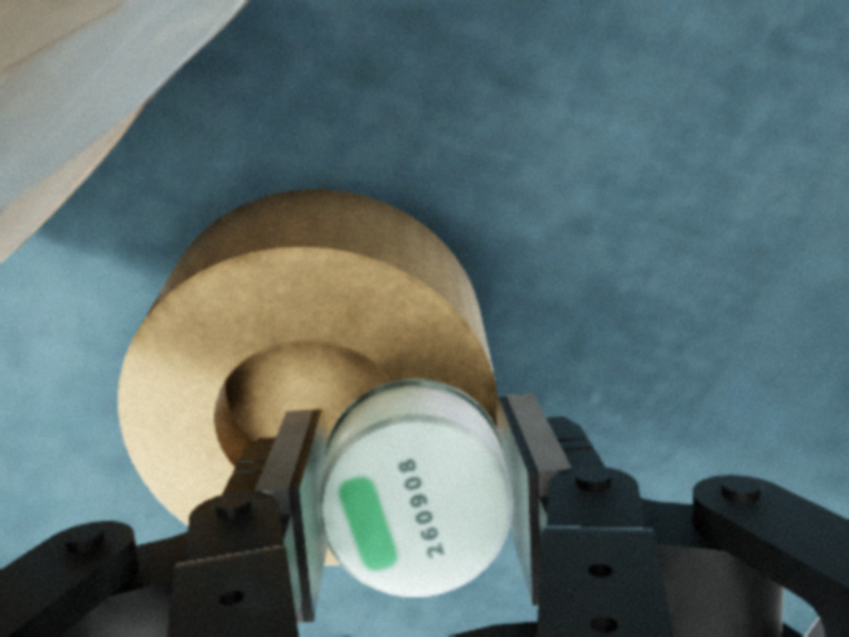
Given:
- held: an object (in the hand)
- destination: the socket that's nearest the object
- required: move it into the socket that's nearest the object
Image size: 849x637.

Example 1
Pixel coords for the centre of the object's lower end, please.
[414, 464]
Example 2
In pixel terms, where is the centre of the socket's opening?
[310, 424]
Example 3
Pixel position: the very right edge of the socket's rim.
[406, 428]
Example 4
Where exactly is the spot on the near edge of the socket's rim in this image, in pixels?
[312, 340]
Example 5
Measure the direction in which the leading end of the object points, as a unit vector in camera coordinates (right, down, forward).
[-0.02, -0.21, 0.98]
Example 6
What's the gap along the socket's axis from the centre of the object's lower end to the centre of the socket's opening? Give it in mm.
6.9 mm
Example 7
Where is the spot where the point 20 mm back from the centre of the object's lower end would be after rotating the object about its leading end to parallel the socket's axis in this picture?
[417, 537]
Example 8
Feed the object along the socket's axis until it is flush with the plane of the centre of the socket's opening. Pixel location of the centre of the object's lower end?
[413, 442]
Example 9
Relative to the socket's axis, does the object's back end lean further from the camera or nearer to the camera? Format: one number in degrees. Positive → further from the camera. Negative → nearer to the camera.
-15
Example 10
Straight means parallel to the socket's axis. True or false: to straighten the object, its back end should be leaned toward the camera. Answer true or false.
false
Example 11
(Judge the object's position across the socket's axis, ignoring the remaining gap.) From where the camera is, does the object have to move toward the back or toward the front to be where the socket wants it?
front
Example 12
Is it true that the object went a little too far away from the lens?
Yes
